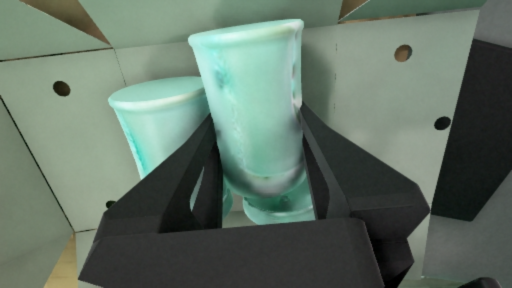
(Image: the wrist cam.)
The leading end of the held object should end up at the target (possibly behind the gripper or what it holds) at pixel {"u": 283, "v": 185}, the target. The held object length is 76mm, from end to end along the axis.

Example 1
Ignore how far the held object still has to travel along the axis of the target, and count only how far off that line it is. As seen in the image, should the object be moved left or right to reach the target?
Right
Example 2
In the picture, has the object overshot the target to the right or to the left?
It has overshot to the left.
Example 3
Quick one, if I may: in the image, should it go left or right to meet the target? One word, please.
right
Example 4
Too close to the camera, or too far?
Too close.
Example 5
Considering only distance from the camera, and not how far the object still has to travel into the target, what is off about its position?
It is too close to the camera
